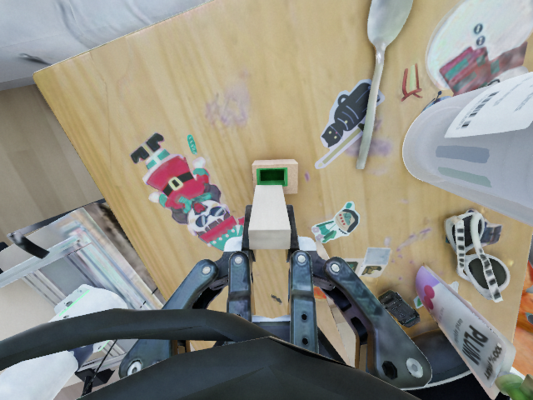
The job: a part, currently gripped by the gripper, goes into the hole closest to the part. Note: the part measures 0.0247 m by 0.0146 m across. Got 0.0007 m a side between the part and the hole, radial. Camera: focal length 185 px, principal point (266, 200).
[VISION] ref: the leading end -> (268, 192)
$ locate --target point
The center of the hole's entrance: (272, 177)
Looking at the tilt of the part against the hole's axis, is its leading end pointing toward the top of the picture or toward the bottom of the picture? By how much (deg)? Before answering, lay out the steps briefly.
Leading end at (268, 192)
50 mm back along its center line: (269, 218)
If it were straight, that would be at (268, 212)
The difference has a component of 6.3 px toward the bottom of the picture
At about 1.3 px/mm, that's 6.3 / 1.3 = 4.8 mm
Its back end leans asin(4.8 / 50) = 6° that way, so its leading end points toward the top of the picture
=> up, 6°

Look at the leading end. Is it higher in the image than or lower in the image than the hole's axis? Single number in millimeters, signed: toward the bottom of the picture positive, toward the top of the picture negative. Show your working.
Leading end at (268, 192), hole at (272, 177)
Gap along the axis ≈ 7.7 mm
Pushed straight in, it lands at (268, 189)
Its miss has a component of 12.4 px toward the bottom of the picture
Scale that way ≈ 0.99 px/mm
Offset = 12.4 / 0.99 = 12.5 mm
=> +12.5

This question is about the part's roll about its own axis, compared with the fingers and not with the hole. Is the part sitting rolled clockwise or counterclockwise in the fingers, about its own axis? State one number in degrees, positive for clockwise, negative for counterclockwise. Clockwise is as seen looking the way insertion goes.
+1
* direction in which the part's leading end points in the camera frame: [0.00, -0.41, 0.91]
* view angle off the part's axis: 22°
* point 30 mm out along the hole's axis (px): (272, 185)
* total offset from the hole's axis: 13.0 mm
